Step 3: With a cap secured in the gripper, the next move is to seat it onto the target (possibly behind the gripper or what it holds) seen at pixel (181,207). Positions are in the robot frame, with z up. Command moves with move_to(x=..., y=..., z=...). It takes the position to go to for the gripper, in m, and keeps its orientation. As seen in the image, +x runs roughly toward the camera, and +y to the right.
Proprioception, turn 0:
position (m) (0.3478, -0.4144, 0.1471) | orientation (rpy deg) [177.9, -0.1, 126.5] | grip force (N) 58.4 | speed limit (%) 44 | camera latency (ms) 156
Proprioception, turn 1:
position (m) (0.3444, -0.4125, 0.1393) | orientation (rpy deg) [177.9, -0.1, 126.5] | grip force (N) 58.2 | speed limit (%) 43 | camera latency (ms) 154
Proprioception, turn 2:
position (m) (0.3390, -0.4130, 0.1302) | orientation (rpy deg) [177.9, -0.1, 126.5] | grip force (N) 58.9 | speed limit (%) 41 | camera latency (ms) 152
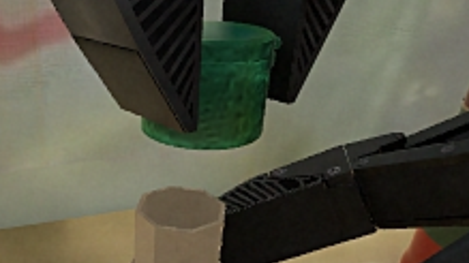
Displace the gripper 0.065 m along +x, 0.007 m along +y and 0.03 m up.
move_to(x=0.4040, y=-0.4060, z=0.1602)

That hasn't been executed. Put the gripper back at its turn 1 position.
move_to(x=0.3444, y=-0.4125, z=0.1393)
